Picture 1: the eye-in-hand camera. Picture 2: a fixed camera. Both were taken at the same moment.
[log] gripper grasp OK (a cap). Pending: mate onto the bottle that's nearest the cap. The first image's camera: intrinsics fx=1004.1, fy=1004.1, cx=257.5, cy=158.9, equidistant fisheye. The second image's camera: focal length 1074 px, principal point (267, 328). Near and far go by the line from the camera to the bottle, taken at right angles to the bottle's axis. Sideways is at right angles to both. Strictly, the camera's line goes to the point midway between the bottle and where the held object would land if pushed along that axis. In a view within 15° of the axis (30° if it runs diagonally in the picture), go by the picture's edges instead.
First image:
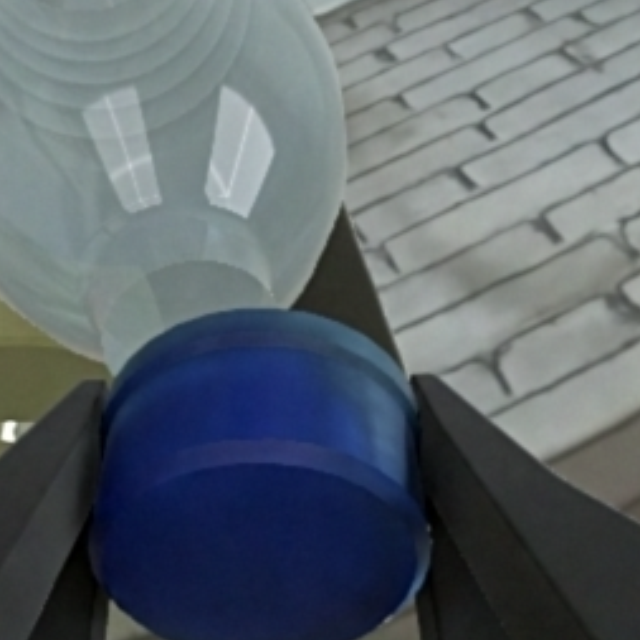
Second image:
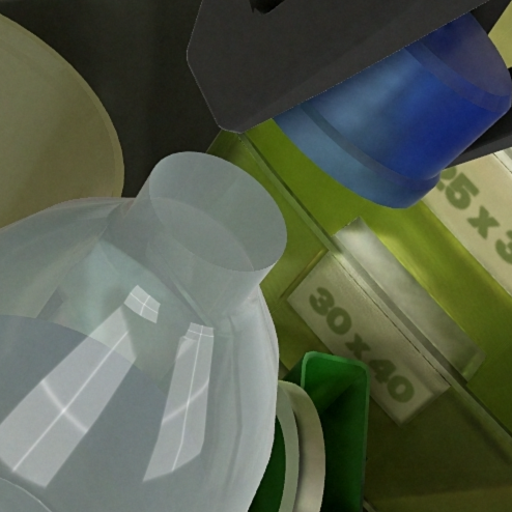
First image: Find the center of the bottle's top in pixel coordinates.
(193, 338)

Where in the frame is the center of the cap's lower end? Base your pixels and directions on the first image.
(260, 436)

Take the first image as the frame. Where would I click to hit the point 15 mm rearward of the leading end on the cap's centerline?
(259, 535)

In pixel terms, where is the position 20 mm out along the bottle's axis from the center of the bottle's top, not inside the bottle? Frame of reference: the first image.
(217, 427)

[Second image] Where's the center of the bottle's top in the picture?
(219, 209)

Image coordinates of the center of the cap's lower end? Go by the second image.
(332, 111)

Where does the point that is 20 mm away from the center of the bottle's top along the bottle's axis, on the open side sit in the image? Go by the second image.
(276, 127)

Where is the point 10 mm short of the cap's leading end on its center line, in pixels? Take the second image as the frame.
(380, 62)

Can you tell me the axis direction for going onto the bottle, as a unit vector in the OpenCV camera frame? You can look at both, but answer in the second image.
[-0.48, 0.57, 0.67]

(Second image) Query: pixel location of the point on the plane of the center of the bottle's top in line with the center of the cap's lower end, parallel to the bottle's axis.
(226, 255)

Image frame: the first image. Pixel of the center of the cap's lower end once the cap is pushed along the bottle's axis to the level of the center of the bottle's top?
(209, 279)

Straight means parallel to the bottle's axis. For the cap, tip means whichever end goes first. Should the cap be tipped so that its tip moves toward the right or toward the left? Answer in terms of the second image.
Its tip should move toward the right.

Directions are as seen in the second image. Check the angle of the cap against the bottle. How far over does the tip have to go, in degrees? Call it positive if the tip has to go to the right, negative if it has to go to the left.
+7.8°

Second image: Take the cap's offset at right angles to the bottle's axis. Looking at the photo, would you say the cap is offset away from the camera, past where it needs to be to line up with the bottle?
No

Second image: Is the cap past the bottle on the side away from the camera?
No

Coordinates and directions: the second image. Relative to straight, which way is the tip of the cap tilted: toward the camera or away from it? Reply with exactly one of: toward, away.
toward

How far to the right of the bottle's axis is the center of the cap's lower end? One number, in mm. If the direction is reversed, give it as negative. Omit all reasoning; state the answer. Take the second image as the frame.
5.3

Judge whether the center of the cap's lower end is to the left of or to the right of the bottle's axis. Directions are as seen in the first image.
right
